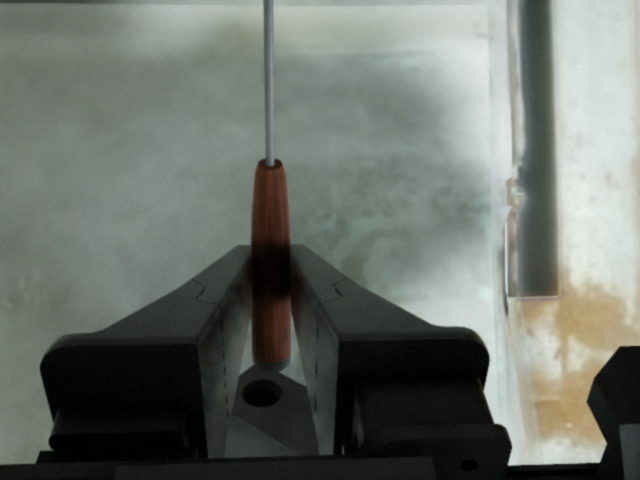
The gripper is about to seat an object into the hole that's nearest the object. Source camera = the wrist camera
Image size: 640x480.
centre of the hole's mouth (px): (262, 393)
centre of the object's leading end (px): (271, 361)
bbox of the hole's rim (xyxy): [241, 379, 282, 407]
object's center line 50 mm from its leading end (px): (270, 229)
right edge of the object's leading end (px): (290, 361)
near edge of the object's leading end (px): (272, 375)
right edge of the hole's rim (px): (282, 392)
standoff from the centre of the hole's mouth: 12.4 mm
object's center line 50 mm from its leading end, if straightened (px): (270, 218)
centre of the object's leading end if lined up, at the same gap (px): (261, 362)
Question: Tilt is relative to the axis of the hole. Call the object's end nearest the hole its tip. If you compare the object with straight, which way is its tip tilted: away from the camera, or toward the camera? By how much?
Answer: Away from the camera, 6.6 degrees
